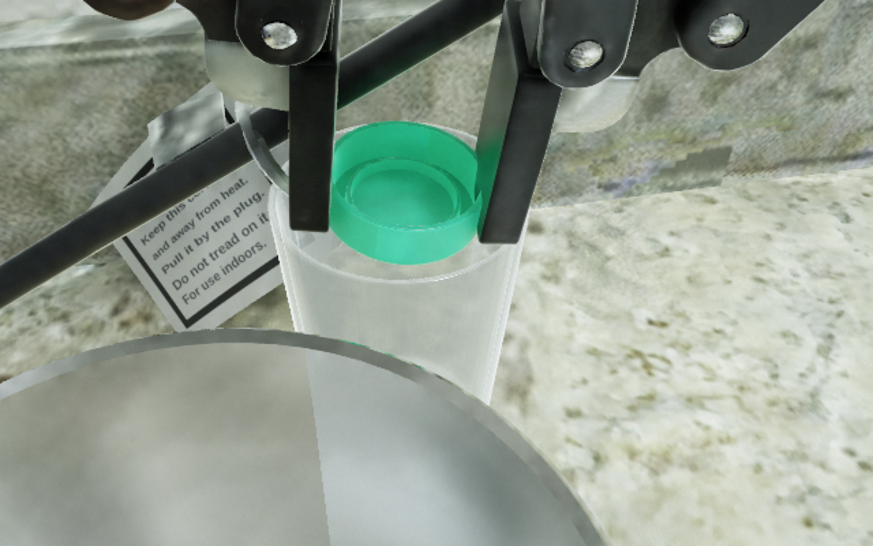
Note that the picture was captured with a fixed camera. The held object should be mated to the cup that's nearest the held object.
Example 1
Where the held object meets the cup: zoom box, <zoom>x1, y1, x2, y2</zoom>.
<zoom>210, 30, 670, 490</zoom>
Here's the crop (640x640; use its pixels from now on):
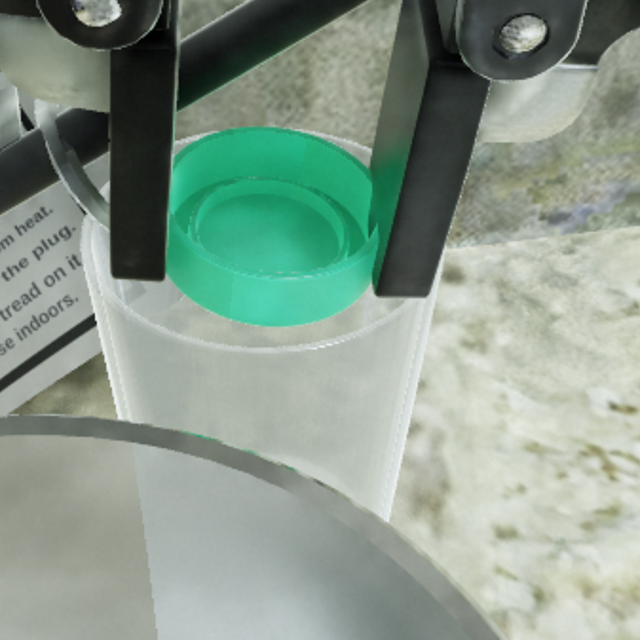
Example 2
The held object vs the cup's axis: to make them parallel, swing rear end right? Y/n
No
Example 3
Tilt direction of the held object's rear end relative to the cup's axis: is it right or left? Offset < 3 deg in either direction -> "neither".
Right
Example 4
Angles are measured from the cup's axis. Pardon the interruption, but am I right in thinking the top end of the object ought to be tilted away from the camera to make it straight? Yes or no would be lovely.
Yes
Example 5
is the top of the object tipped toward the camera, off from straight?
yes
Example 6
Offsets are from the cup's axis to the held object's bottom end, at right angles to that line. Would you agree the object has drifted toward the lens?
Yes
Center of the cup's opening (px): x=264, y=226
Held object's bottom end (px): x=267, y=249
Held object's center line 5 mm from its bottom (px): x=271, y=222
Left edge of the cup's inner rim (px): x=90, y=227
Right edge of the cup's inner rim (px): x=435, y=226
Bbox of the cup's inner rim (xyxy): [91, 131, 436, 345]
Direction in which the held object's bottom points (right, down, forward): [-0.13, 0.67, 0.73]
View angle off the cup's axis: 52.0 deg
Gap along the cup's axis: 5 mm
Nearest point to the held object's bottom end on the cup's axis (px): x=264, y=201
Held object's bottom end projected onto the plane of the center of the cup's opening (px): x=267, y=275
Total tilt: 7.1 deg
